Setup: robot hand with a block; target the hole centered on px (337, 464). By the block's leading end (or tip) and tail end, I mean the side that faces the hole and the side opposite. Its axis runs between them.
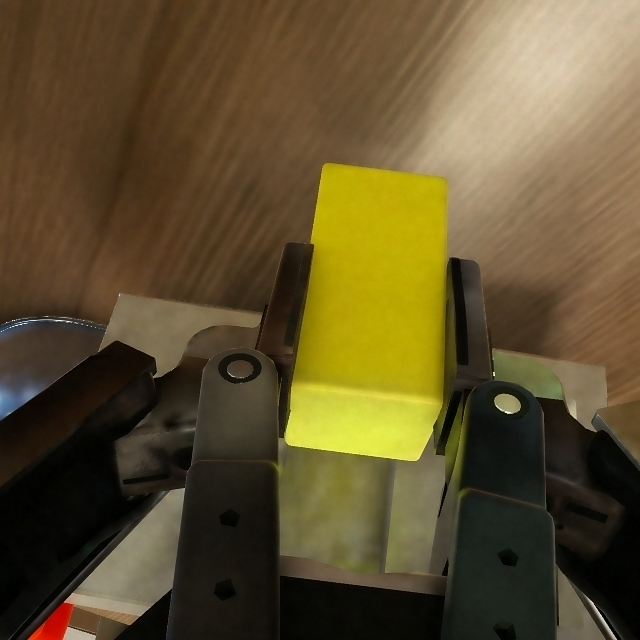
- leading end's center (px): (361, 341)
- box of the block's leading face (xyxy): [284, 241, 424, 463]
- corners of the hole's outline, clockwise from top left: (300, 356), (405, 372), (382, 594), (258, 573)
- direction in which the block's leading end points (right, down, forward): [-0.05, 0.55, 0.83]
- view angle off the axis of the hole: 18°
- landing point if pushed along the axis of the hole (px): (353, 390)
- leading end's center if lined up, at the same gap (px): (344, 424)

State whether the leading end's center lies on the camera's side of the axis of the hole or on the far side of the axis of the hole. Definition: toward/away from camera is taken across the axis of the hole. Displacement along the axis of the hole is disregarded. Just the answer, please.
far side

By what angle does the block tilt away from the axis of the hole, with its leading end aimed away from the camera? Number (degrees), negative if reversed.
-4

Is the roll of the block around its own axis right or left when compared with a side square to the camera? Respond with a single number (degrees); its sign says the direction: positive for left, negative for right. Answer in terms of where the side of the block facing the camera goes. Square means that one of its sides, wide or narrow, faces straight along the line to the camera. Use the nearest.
-5

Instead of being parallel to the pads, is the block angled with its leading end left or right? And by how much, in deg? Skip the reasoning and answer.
1° left

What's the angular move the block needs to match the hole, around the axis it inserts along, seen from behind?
3 degrees clockwise

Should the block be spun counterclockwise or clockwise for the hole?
Clockwise

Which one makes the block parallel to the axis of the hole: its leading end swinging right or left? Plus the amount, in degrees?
1° right

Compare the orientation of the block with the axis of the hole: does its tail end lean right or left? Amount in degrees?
1° right
